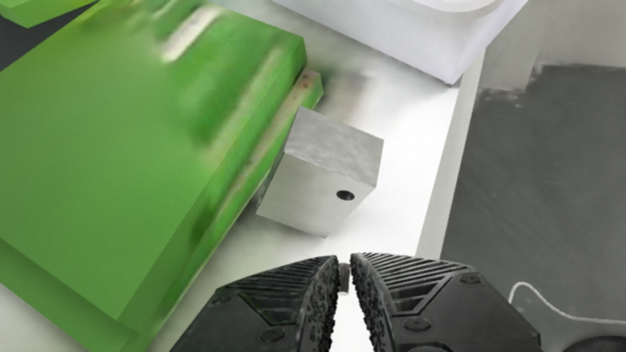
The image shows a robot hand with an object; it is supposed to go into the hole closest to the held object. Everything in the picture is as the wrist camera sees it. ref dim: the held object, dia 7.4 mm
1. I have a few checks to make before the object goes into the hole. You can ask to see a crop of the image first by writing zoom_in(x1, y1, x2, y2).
zoom_in(230, 80, 450, 300)
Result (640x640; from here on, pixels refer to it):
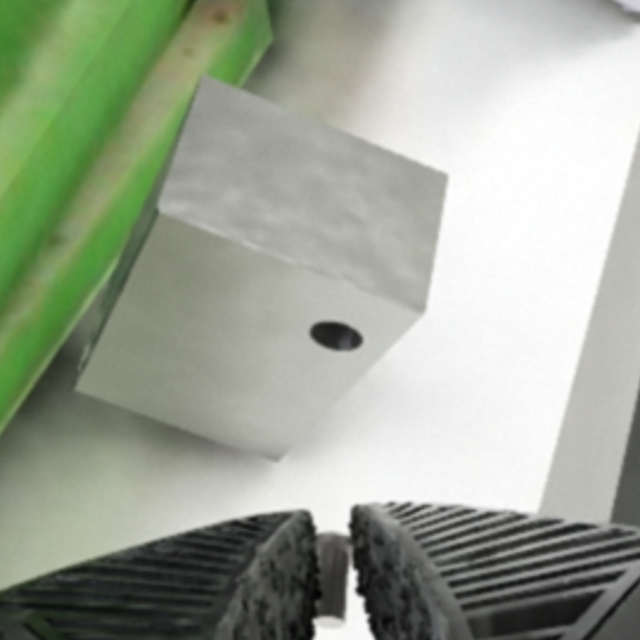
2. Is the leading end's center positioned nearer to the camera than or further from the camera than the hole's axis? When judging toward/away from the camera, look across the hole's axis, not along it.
nearer
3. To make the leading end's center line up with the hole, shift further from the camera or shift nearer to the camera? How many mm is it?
further, 9 mm
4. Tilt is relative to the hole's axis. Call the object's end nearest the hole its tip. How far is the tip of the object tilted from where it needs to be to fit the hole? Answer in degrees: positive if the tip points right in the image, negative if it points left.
-6.4°
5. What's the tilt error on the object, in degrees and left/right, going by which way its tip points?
6.4° left
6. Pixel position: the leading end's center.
(335, 540)
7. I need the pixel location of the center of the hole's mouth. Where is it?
(336, 336)
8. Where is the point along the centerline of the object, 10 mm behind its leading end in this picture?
(330, 615)
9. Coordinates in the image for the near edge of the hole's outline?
(338, 322)
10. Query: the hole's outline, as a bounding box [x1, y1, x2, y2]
[309, 321, 362, 351]
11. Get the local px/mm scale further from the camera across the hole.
3.4
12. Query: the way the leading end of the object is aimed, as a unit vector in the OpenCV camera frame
[0.11, -0.78, 0.62]
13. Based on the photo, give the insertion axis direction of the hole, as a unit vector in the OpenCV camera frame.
[0.23, -0.81, 0.54]
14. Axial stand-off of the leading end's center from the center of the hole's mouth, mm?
35 mm
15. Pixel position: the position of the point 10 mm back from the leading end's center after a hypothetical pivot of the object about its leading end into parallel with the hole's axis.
(320, 615)
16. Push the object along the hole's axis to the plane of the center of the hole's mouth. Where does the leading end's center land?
(379, 313)
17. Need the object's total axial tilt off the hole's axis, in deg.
7.9°
